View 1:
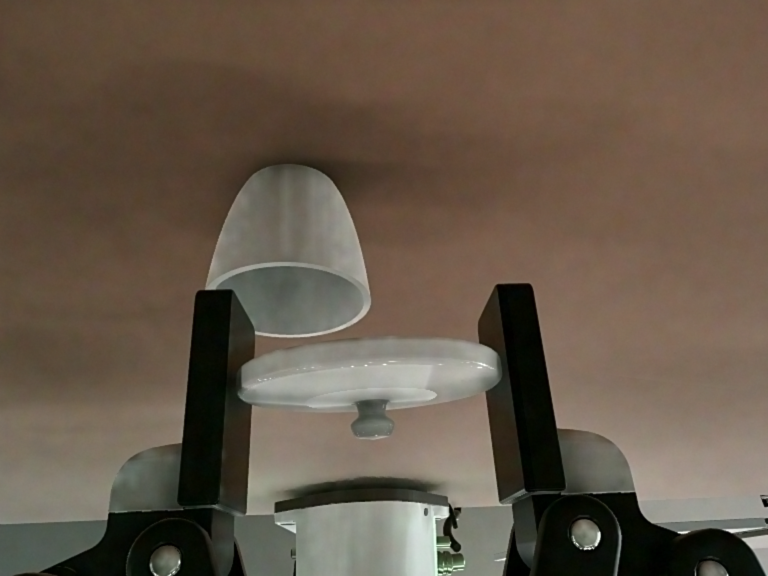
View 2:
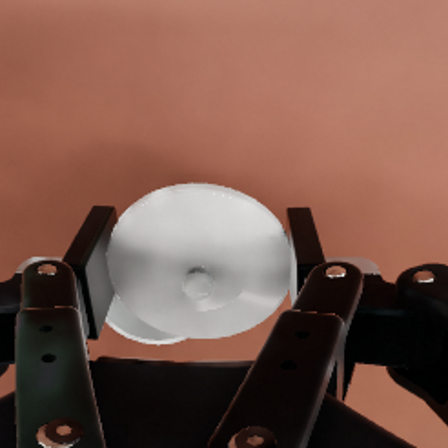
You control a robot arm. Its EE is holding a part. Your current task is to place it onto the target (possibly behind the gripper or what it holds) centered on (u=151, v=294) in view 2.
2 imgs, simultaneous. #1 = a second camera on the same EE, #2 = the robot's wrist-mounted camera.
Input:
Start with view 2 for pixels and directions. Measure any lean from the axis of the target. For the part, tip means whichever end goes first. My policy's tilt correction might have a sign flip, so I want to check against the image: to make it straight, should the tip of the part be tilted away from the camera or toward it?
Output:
The tip should be tilted away from the camera.

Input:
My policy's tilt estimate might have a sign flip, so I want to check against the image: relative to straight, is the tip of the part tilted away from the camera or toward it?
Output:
The tip is tilted toward the camera.

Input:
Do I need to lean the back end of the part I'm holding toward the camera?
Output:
Yes.

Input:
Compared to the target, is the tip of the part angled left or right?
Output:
Left.

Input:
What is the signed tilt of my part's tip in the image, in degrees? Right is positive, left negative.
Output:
-3°

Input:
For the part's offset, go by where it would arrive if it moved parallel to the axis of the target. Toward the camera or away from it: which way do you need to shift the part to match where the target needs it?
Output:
Away

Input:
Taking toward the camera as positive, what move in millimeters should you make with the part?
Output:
-31 mm

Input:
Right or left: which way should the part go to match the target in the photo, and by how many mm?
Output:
Left, 12 mm

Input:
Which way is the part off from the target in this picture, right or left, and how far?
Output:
Right, 12 mm
